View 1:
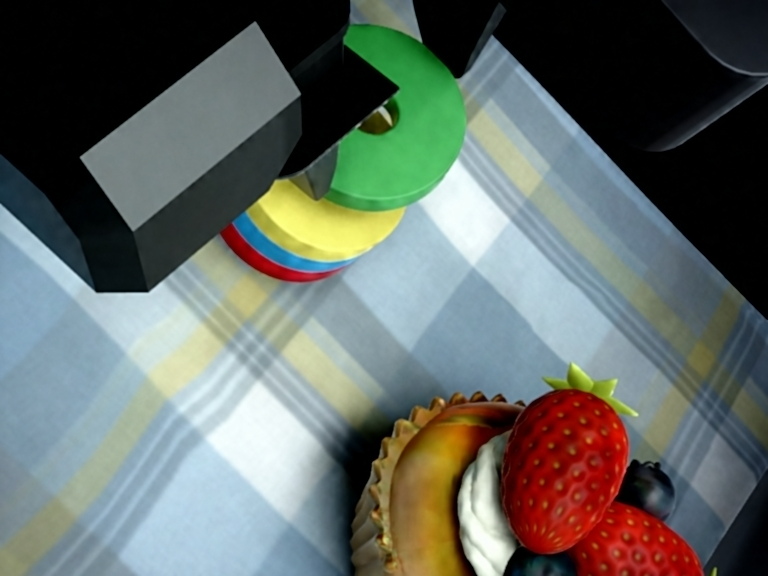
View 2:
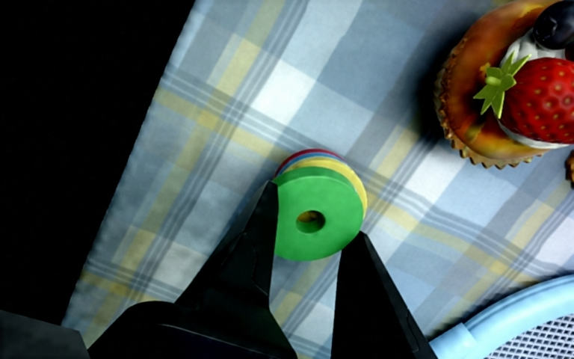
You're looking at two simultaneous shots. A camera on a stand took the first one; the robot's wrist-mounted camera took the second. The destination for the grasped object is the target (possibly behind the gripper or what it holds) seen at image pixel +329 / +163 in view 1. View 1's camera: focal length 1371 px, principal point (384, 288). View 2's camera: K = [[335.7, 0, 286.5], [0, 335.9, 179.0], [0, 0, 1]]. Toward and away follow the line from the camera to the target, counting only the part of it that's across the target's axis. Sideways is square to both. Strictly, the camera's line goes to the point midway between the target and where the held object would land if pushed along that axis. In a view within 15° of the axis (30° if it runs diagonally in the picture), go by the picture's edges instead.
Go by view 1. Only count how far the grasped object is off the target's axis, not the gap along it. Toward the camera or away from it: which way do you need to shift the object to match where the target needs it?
Toward
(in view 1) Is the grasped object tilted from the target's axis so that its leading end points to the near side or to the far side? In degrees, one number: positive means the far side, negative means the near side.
+11
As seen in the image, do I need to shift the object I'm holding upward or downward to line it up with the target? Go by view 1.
downward
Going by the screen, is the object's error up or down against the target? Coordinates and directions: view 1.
The error is up on the screen.
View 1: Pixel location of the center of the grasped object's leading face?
(366, 124)
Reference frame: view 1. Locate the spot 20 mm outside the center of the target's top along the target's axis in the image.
(367, 129)
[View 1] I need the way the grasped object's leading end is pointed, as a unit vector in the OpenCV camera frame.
[-0.21, 0.31, 0.93]
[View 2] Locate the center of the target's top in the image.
(319, 206)
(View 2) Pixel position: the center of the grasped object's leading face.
(307, 210)
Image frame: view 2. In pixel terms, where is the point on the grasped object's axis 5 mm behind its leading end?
(309, 218)
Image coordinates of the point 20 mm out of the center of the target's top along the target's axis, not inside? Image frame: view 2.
(325, 225)
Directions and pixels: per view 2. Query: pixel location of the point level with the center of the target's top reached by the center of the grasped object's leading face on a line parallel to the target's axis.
(305, 200)
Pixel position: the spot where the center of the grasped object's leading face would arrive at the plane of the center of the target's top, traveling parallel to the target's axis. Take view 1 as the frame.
(344, 143)
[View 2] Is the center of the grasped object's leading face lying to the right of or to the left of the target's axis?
Left
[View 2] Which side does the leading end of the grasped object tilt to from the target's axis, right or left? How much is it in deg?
0°
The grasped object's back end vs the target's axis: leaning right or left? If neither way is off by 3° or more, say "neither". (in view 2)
neither
